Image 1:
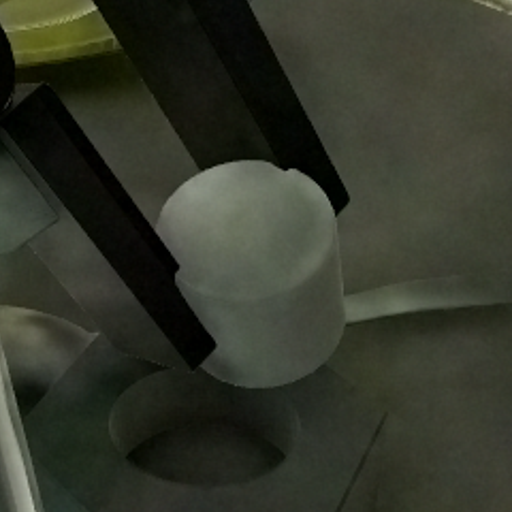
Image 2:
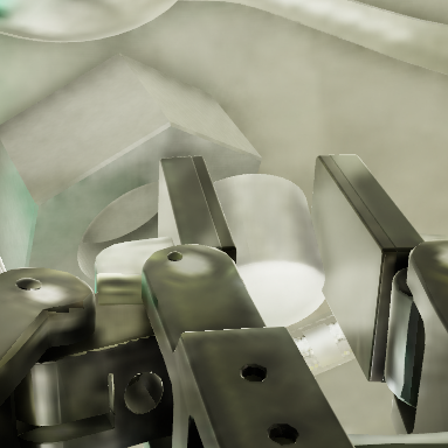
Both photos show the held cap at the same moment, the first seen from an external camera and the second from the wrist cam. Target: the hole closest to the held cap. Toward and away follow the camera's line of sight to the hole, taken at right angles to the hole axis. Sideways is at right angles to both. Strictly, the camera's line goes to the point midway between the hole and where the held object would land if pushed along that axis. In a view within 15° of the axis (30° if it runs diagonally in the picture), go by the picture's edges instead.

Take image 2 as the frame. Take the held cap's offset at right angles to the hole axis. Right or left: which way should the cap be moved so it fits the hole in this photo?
left

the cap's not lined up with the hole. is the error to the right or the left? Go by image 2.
to the right

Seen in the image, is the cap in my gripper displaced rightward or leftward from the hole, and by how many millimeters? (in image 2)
Rightward, 17 mm

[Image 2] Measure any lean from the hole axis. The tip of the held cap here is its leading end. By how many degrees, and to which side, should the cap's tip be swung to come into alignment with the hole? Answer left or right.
20 degrees, left

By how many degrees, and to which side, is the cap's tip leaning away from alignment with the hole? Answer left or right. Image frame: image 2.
20 degrees, right

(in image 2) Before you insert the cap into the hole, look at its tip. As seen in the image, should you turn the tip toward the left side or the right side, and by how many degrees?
The left side, 20 degrees
